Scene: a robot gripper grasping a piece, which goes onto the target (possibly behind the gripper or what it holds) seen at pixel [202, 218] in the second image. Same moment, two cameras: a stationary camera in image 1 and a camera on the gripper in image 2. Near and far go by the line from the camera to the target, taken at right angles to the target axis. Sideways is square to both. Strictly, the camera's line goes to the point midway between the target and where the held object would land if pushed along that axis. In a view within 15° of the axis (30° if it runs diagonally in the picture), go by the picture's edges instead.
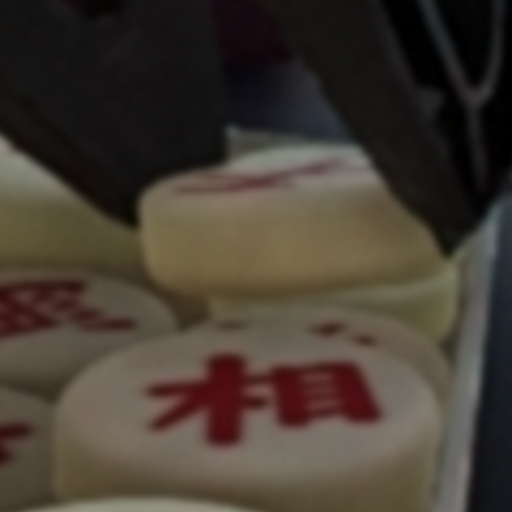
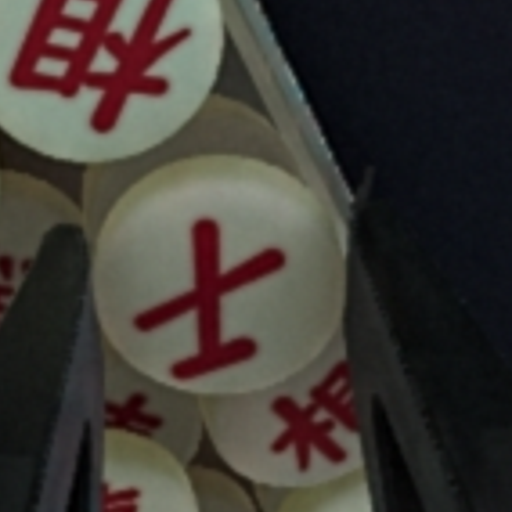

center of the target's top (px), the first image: (310, 351)
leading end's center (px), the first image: (308, 269)
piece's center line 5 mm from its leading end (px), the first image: (302, 218)
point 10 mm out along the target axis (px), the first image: (316, 256)
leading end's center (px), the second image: (218, 259)
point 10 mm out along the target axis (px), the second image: (223, 259)
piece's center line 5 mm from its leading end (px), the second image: (219, 280)
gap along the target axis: 8.7 mm
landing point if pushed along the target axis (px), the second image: (199, 223)
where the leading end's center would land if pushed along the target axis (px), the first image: (303, 353)
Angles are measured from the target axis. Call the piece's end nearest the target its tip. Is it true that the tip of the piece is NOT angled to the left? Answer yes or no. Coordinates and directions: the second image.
yes
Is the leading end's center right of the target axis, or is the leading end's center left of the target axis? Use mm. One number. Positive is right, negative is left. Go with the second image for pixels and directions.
-0.5
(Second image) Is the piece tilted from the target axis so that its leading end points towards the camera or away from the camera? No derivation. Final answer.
away
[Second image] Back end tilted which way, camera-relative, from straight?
Toward the camera.
